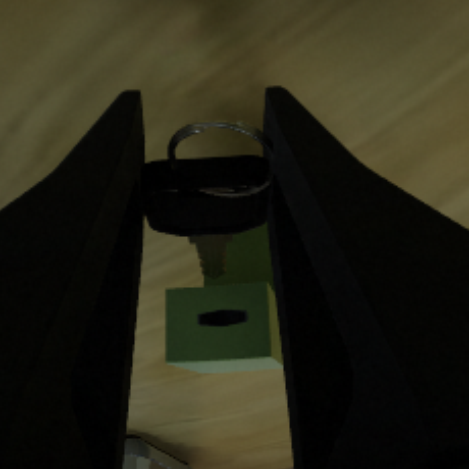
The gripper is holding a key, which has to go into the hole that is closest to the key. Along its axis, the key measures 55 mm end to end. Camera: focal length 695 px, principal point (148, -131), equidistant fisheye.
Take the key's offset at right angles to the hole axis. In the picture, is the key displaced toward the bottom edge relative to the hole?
No

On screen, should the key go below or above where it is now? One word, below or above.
below

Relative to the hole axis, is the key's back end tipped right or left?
Right

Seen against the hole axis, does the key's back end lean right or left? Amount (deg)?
Right, 7 deg

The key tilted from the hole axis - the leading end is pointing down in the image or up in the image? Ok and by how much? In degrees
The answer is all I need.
Down, 11 deg
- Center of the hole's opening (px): (222, 318)
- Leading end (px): (214, 275)
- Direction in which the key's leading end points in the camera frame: [0.11, 0.83, 0.55]

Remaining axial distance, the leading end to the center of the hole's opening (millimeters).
Unclear from nearly end-on: about 0 to 7 mm. A look from the side would settle it.
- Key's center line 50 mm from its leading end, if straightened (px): (157, 211)
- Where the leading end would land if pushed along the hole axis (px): (216, 278)
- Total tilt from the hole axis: 13 deg
